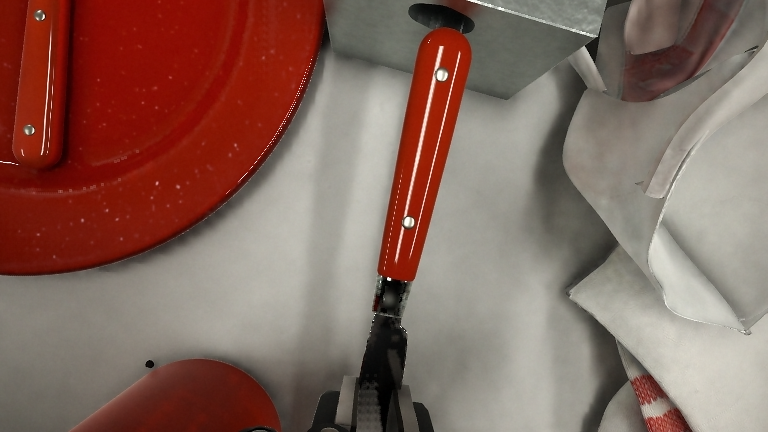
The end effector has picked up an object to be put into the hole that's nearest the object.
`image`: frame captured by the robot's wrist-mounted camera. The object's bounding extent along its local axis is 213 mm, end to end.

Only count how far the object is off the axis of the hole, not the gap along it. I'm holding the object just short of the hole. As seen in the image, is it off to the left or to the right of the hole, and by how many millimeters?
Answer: To the right, 4 mm
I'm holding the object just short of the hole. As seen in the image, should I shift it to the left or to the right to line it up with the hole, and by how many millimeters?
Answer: To the left, 4 mm
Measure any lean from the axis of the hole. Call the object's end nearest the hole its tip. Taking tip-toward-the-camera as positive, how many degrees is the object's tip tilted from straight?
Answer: 5 degrees
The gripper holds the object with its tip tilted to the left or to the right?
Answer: The tip is tilted to the left.
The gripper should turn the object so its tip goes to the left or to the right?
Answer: So the tip goes to the right.
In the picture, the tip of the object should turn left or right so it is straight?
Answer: right
